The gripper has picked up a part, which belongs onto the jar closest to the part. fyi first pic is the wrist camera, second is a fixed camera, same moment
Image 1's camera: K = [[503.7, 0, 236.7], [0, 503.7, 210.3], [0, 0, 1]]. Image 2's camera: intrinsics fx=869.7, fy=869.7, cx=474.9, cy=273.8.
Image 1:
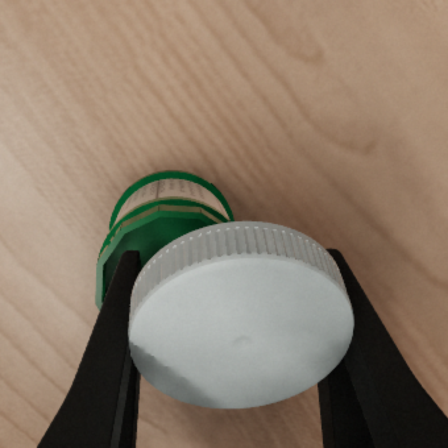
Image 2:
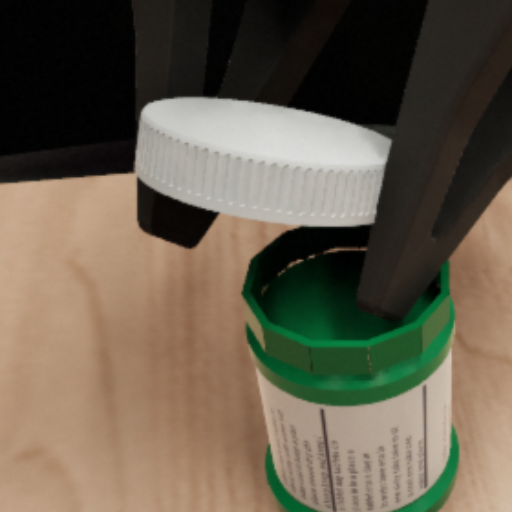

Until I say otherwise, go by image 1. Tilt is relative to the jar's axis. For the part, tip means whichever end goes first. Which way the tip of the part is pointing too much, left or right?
It points too much to the right.
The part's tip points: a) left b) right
b
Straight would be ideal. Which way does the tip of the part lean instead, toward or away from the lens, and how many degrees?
Toward the lens, 23°
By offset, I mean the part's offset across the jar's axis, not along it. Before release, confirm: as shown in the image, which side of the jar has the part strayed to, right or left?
Right
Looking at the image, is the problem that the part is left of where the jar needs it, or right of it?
It's right of it.
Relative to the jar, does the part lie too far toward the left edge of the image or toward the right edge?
It lies too far toward the right edge.
